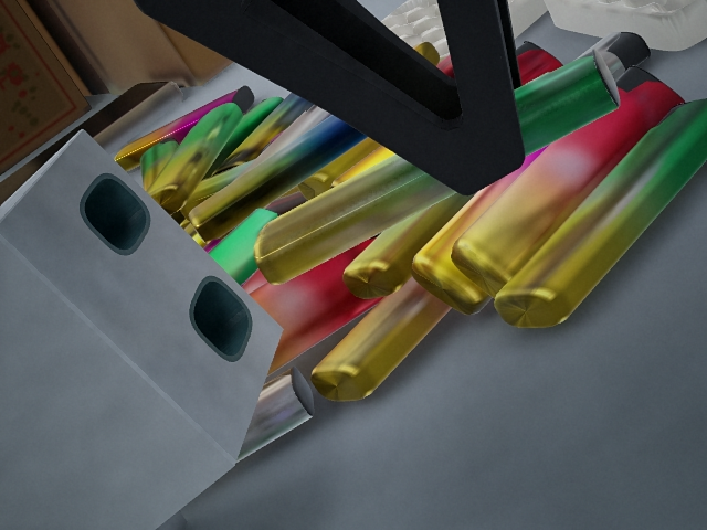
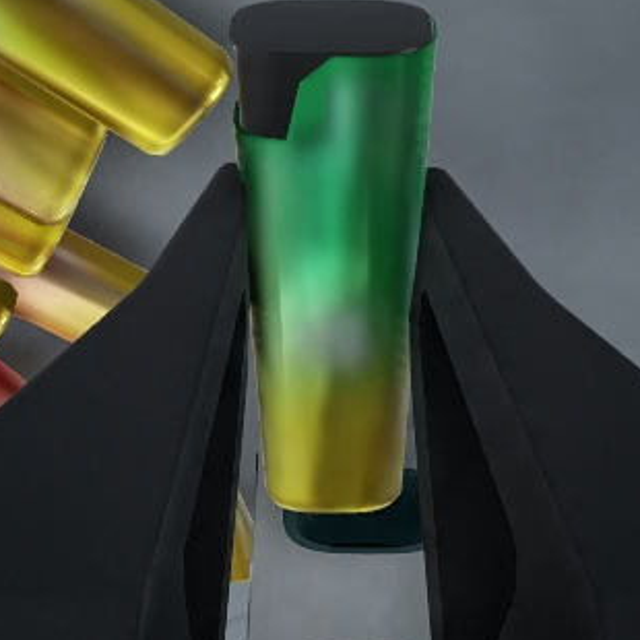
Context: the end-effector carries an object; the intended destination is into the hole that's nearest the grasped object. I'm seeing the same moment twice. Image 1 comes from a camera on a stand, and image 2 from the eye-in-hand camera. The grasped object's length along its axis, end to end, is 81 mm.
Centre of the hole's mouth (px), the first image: (221, 317)
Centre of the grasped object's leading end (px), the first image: (266, 257)
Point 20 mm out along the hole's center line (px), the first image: (288, 261)
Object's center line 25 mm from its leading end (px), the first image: (367, 203)
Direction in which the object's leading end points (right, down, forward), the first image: [-0.85, 0.44, 0.27]
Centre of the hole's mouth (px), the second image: (366, 509)
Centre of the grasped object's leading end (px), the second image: (333, 489)
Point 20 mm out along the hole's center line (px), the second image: (371, 461)
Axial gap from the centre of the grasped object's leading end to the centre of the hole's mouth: 14.7 mm
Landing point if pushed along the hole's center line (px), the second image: (332, 523)
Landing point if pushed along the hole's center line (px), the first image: (218, 298)
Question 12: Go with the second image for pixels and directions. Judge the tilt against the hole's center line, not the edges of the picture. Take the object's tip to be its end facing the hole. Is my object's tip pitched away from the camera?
No.
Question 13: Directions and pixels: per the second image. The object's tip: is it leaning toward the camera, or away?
toward
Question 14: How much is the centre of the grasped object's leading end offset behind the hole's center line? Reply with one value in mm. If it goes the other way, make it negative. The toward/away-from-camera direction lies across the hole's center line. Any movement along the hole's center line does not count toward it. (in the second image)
-2.9
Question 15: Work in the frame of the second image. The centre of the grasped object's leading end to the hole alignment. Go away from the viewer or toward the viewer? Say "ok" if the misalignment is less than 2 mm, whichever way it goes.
Away
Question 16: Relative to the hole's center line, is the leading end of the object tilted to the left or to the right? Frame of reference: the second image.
Right
